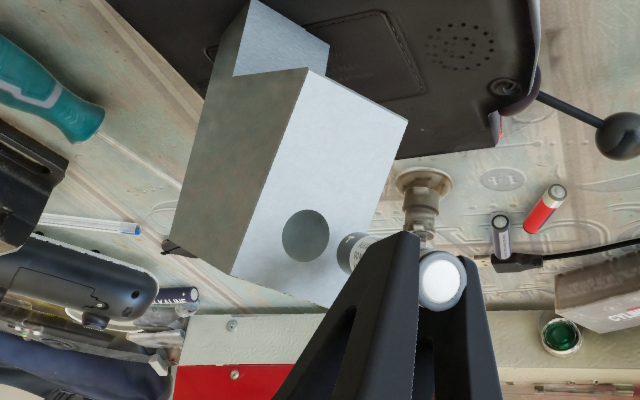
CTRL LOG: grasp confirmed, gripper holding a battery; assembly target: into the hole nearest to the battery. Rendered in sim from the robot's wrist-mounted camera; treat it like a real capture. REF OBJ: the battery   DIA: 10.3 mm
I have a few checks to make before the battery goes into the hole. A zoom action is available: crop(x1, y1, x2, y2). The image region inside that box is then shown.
crop(230, 160, 430, 360)
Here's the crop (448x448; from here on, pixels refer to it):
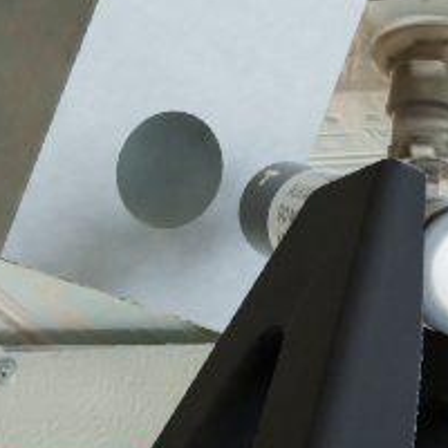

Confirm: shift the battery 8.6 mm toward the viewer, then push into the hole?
No. Tilt the battery's back end 13 degrees away from the viewer, pivoting on its leading end. Then make that move, and guide it straight in.
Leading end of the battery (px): (280, 209)
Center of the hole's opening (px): (170, 170)
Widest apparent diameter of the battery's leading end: 97 px
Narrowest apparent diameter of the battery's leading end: 91 px
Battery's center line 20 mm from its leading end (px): (352, 233)
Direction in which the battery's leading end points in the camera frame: [-0.28, -0.03, 0.96]
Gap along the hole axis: 9.3 mm
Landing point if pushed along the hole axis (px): (236, 194)
